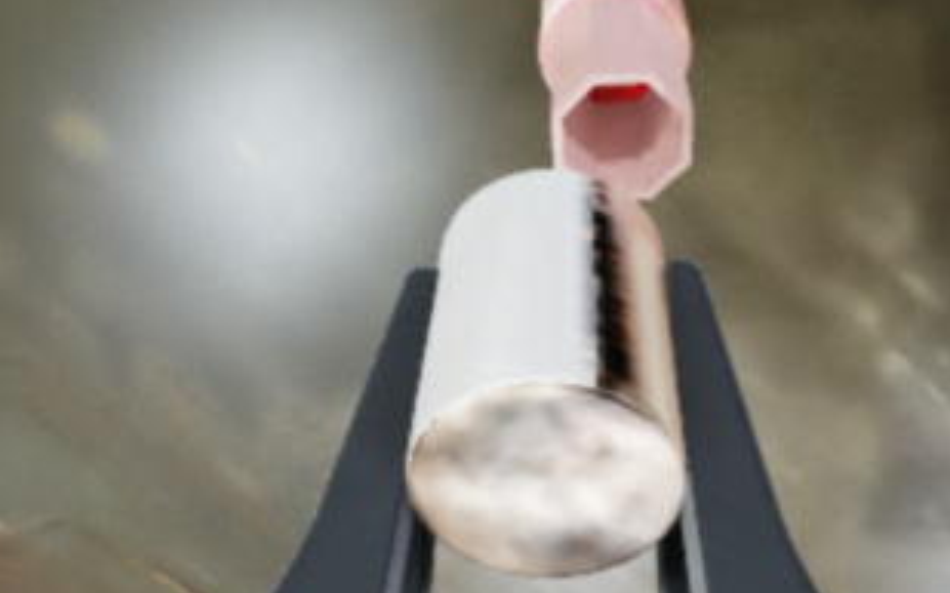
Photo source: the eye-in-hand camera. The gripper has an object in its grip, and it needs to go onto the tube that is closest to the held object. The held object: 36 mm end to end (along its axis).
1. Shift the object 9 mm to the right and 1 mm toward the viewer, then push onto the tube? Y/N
No. Swing the object's back end 4 degrees toward the viewer, pivoting on its leading end. Then make that move, and push it straight on.
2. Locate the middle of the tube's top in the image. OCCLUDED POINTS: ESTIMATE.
(621, 139)
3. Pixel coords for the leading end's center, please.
(552, 260)
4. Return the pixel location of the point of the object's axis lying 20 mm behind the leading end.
(549, 374)
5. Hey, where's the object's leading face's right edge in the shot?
(663, 258)
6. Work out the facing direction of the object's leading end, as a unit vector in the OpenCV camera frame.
[0.04, -0.55, 0.83]
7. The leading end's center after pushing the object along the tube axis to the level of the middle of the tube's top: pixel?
(556, 149)
